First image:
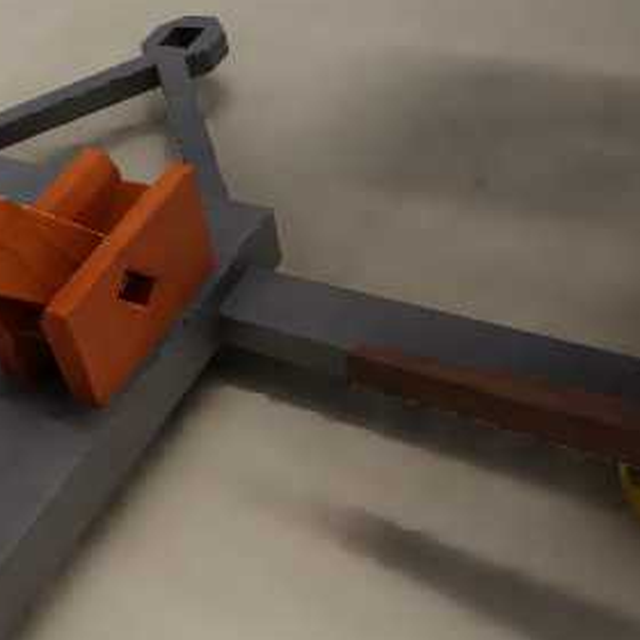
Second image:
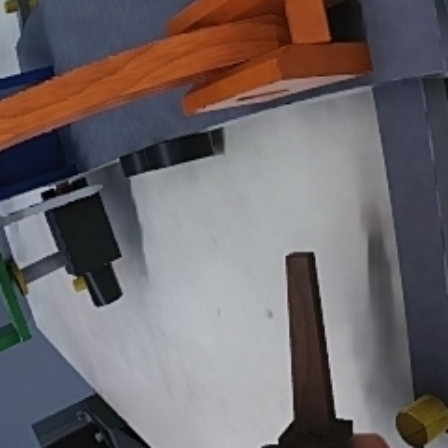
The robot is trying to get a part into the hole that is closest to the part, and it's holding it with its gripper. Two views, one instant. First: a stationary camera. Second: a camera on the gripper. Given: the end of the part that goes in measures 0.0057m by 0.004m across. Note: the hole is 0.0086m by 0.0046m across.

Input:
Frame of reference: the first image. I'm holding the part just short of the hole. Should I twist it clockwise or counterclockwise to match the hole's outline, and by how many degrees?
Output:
Clockwise, 23 degrees.
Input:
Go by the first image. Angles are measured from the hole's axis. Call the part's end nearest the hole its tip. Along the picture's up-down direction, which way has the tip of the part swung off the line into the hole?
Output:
Downward
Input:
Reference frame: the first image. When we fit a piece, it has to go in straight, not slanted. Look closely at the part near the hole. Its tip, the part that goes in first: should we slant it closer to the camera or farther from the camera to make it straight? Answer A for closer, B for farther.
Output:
A
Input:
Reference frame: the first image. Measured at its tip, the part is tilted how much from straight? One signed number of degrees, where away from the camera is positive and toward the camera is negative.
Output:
+7°
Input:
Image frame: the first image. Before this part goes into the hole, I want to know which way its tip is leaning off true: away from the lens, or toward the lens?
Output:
Away from the lens
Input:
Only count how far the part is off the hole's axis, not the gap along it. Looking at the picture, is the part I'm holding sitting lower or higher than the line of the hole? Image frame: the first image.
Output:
lower
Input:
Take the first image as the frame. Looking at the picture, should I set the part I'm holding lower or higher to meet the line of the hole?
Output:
higher
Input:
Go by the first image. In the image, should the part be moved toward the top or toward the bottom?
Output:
Top
